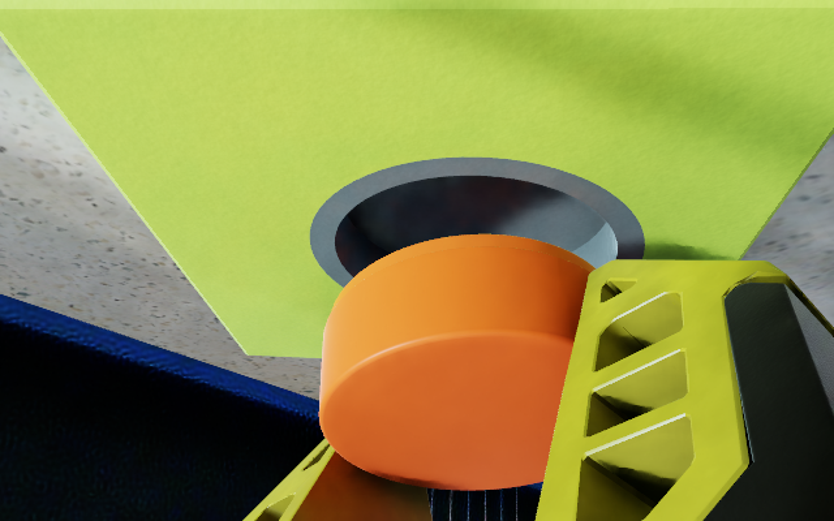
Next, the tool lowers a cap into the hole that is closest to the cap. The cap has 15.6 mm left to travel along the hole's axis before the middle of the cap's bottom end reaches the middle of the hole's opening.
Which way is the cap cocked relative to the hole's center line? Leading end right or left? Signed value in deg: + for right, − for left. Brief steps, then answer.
Leading end at [472, 331]
10 mm back along its center line: [476, 381]
If it were straight, that would be at [470, 386]
The difference has a component of 5.4 px right
At about 6.04 px/mm, that's 5.4 / 6.04 = 0.9 mm
Its tail end leans asin(0.9 / 10) = 5° that way, so its leading end points left
Answer: -5
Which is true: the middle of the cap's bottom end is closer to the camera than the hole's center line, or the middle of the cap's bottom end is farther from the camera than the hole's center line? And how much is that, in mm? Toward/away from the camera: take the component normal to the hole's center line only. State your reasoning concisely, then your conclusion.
Leading end at [472, 331], hole at [473, 257]
Gap along the axis ≈ 15.6 mm
Pushed straight in, it lands at [475, 254]
Its miss has a component of 3.7 px closer to the camera
Scale that way ≈ 2.63 px/mm
Offset = 3.7 / 2.63 = 1.4 mm
Answer: 1.4 mm closer
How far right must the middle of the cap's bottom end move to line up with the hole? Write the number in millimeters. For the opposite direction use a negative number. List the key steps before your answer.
Leading end at [472, 331], hole at [473, 257]
Gap along the axis ≈ 15.6 mm
Pushed straight in, it lands at [475, 254]
Its miss has a component of 1.7 px right
Scale that way ≈ 5.38 px/mm
Offset = 1.7 / 5.38 = 0.3 mm
Answer: -0.3
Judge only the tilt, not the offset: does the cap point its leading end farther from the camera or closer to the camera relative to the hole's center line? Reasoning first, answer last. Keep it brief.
If it were straight, the cap would be seen about 67° from end-on
It's seen about 55° from end-on
Its tail end leans 67 - 55 = 12° closer to the camera, so its leading end points farther from the camera
Answer: farther
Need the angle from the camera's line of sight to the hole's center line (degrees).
61
